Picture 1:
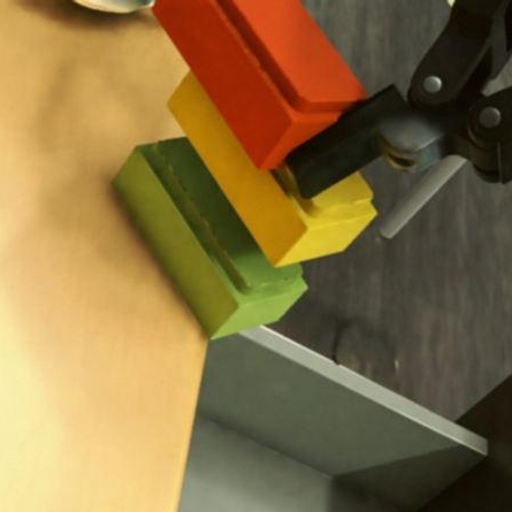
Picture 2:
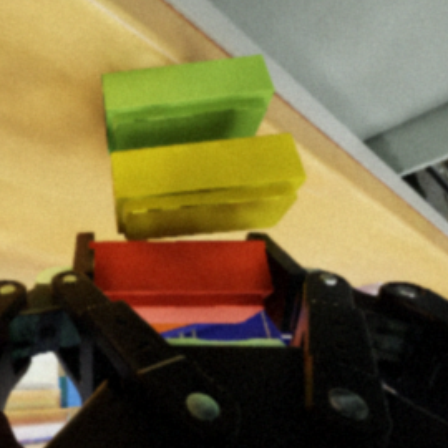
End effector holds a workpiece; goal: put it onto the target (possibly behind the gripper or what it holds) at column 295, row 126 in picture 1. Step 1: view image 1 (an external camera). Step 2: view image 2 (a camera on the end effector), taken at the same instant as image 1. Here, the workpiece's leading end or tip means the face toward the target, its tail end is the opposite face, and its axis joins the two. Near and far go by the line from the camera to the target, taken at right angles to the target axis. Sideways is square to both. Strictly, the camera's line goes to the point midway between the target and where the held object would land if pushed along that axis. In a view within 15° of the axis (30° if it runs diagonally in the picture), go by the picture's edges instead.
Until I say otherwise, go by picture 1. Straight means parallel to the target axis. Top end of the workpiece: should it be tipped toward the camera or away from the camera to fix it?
toward

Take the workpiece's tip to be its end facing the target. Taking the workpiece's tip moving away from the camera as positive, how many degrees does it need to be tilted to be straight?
2°

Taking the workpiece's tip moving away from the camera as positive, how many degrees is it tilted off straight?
-2°

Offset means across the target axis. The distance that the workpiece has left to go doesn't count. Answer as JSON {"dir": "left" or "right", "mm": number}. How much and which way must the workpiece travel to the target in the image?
{"dir": "right", "mm": 19.2}

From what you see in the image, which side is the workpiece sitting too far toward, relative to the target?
The left

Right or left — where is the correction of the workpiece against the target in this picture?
Right

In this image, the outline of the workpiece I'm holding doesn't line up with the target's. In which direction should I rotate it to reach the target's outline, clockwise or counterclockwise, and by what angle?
Counterclockwise, 5°.

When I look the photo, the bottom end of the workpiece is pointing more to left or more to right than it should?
right
